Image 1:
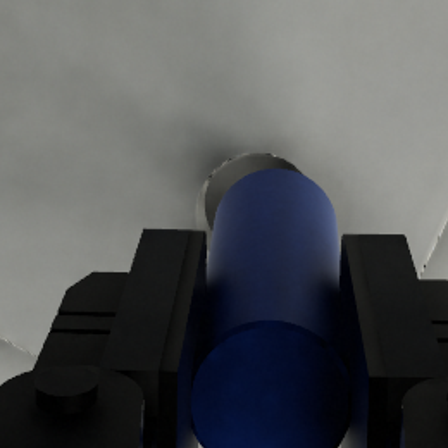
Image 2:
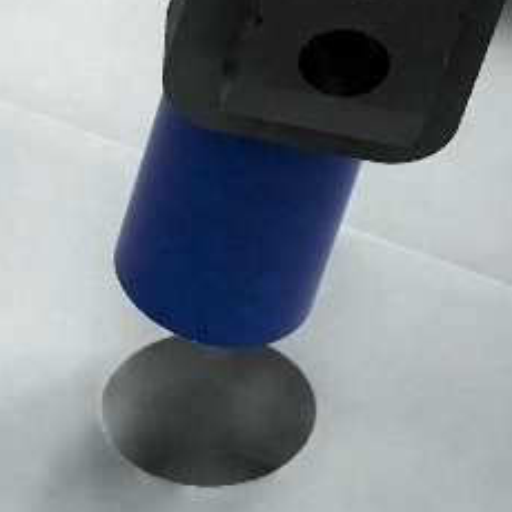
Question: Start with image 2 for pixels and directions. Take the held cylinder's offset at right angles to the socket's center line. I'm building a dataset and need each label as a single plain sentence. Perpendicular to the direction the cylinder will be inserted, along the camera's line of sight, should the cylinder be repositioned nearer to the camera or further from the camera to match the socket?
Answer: It should be repositioned nearer to the camera.

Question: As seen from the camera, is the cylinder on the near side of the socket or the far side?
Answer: far

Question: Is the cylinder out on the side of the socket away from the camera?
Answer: Yes

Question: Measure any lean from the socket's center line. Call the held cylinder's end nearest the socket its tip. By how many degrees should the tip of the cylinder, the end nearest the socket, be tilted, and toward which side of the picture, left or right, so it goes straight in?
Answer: 12° to the right

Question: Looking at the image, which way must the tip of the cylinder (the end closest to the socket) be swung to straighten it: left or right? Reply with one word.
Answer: right

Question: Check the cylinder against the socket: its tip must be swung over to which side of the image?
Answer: Right
